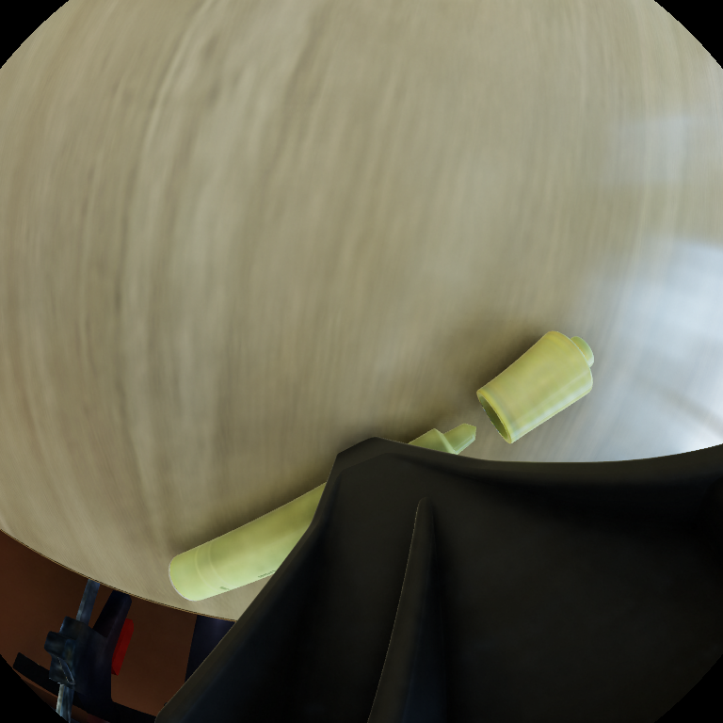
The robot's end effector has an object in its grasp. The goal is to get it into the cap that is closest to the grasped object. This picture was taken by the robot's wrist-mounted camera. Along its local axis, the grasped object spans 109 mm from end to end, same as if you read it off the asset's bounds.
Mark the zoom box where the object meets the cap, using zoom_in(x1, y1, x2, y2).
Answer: zoom_in(420, 370, 520, 470)
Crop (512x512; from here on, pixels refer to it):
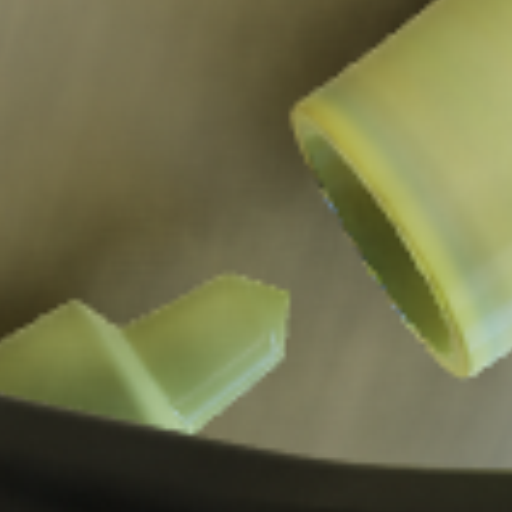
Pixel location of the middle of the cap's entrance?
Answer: [378, 244]
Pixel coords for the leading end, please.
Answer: [288, 292]
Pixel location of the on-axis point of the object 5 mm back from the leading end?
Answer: [204, 349]
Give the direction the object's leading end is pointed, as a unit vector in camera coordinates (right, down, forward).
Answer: [0.83, -0.56, -0.08]
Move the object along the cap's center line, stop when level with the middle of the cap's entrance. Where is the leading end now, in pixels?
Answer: [364, 241]
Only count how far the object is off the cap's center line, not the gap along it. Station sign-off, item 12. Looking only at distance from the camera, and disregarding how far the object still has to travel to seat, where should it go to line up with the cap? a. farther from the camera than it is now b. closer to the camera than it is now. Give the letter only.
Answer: b
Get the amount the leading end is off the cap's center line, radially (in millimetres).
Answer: 3.6 mm
